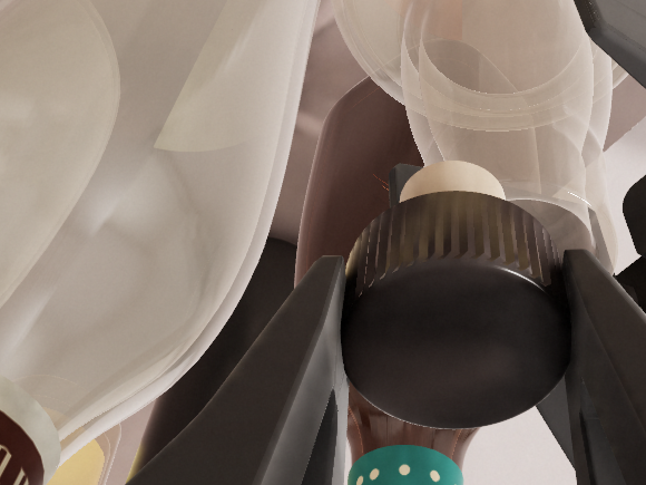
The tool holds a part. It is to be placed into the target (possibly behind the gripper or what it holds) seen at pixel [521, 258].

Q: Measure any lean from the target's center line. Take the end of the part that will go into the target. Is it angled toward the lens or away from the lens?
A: Away from the lens
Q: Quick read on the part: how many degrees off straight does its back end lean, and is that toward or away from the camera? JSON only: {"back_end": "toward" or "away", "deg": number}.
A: {"back_end": "toward", "deg": 2}
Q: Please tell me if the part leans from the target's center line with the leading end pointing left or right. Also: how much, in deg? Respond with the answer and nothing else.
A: left, 2°
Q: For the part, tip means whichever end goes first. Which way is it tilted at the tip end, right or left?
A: left
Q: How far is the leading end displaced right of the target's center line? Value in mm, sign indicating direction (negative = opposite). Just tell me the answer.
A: -10
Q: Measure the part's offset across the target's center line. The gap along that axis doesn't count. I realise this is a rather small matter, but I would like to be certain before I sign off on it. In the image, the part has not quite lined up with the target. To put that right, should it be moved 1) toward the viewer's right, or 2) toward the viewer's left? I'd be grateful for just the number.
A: 1
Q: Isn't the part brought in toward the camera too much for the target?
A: Yes
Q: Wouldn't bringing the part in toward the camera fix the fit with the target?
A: No
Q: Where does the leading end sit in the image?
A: [452, 199]
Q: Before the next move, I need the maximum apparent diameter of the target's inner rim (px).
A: 149 px
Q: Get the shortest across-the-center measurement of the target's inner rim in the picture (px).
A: 110 px
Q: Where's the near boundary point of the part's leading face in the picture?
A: [449, 156]
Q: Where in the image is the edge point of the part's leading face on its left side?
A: [399, 202]
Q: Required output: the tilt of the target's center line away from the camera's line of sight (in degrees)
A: 45°
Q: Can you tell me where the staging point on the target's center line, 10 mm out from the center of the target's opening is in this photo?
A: [525, 310]
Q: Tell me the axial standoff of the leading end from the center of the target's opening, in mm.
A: 1 mm
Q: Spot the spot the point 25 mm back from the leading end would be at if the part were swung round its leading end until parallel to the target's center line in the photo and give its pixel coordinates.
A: [450, 341]
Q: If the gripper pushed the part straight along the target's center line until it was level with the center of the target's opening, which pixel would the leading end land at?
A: [452, 194]
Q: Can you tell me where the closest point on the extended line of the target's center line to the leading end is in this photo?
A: [521, 263]
